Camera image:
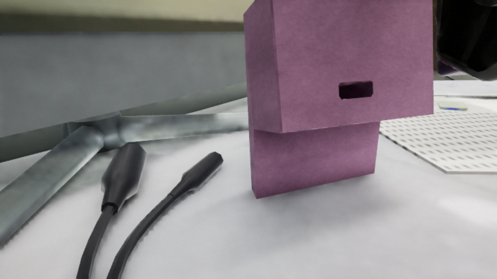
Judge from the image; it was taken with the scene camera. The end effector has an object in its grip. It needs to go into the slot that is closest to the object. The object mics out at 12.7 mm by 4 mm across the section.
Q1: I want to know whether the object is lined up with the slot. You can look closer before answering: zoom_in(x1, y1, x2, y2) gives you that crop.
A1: zoom_in(267, 0, 497, 230)
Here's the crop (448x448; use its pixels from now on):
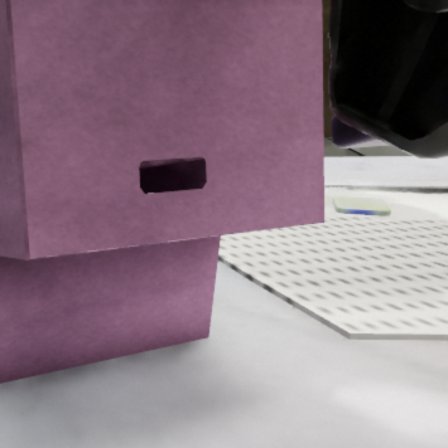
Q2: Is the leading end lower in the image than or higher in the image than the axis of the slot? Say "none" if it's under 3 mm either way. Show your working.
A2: Leading end at (367, 131), slot at (173, 175)
Gap along the axis ≈ 34.1 mm
Pushed straight in, it lands at (176, 162)
Its miss has a component of 12.3 px toward the top of the picture
Scale that way ≈ 5.54 px/mm
Offset = 12.3 / 5.54 = 2.2 mm
Final answer: none
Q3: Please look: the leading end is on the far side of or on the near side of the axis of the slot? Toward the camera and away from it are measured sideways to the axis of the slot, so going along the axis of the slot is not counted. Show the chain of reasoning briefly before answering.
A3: Leading end at (367, 131), slot at (173, 175)
Gap along the axis ≈ 34.1 mm
Pushed straight in, it lands at (176, 162)
Its miss has a component of 3.9 px to the far side
Scale that way ≈ 4.61 px/mm
Offset = 3.9 / 4.61 = 0.8 mm
Final answer: far side
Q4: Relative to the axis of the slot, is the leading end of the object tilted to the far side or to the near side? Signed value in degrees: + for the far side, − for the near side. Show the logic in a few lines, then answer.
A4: If it were straight, the object would be seen about 54° from end-on
It's seen about 48° from end-on
Its back end leans 54 - 48 = 6° to the near side, so its leading end points to the far side
Final answer: 6
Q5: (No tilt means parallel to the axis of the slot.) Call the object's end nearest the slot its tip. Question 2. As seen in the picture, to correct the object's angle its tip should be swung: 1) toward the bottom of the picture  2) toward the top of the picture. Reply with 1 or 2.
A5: 2
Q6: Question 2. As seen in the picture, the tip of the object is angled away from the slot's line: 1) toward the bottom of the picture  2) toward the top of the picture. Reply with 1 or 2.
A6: 1
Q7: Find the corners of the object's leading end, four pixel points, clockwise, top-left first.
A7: (321, 118), (408, 112), (412, 144), (324, 151)
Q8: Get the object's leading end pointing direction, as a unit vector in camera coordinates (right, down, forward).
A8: [-0.17, 0.02, 0.98]
